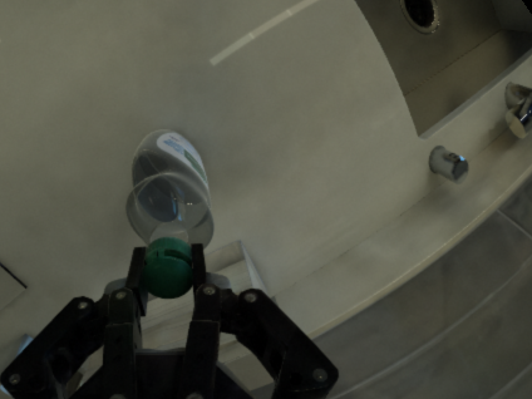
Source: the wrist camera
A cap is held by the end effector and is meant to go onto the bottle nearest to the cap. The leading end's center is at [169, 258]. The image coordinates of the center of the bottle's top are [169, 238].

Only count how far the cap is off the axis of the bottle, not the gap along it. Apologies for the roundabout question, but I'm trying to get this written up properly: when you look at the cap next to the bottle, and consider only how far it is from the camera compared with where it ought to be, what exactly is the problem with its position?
It's too far from the camera
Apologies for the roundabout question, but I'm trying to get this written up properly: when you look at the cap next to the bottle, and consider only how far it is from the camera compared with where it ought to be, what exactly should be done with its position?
Move it closer to the camera
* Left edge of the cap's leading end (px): [144, 256]
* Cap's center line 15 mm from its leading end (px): [168, 273]
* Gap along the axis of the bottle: 13.7 mm
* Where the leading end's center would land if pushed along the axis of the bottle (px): [169, 246]
